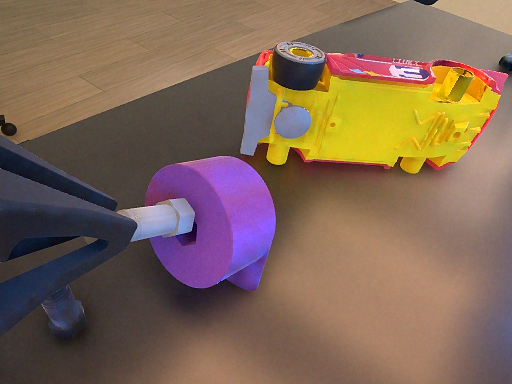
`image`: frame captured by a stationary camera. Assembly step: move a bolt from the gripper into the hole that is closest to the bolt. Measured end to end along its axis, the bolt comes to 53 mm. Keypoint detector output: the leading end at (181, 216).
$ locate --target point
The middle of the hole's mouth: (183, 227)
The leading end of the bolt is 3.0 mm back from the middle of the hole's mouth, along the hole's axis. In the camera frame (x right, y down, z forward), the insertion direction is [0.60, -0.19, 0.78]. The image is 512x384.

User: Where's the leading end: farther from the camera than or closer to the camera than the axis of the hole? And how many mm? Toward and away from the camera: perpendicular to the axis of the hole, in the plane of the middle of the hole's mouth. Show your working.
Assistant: Leading end at (181, 216), hole at (183, 227)
Gap along the axis ≈ 3.0 mm
Pushed straight in, it lands at (185, 214)
Its miss has a component of 5.7 px closer to the camera
Scale that way ≈ 1.16 px/mm
Offset = 5.7 / 1.16 = 4.9 mm
Answer: closer, 4.9 mm

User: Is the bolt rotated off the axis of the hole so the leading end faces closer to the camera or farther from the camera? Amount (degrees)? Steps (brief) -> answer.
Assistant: Leading end at (181, 216)
20 mm back along its center line: (152, 221)
If it were straight, that would be at (150, 226)
The difference has a component of 2.8 px closer to the camera
At about 1.18 px/mm, that's 2.8 / 1.18 = 2.4 mm
Its tail end leans asin(2.4 / 20) = 7° that way, so its leading end points farther from the camera
Answer: farther, 7°

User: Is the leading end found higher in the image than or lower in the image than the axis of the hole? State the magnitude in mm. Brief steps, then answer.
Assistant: Leading end at (181, 216), hole at (183, 227)
Gap along the axis ≈ 3.0 mm
Pushed straight in, it lands at (185, 214)
Its miss has a component of 11.6 px up in the image
Scale that way ≈ 1.81 px/mm
Offset = 11.6 / 1.81 = 6.4 mm
Answer: higher, 6.4 mm

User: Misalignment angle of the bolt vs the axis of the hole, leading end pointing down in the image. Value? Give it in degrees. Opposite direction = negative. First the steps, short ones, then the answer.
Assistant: Leading end at (181, 216)
20 mm back along its center line: (152, 221)
If it were straight, that would be at (150, 226)
The difference has a component of 4.0 px up in the image
At about 2.01 px/mm, that's 4.0 / 2.01 = 2.0 mm
Its tail end leans asin(2.0 / 20) = 6° that way, so its leading end points down in the image
Answer: 6

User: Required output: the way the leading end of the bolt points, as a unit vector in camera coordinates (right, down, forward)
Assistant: [0.54, -0.07, 0.84]
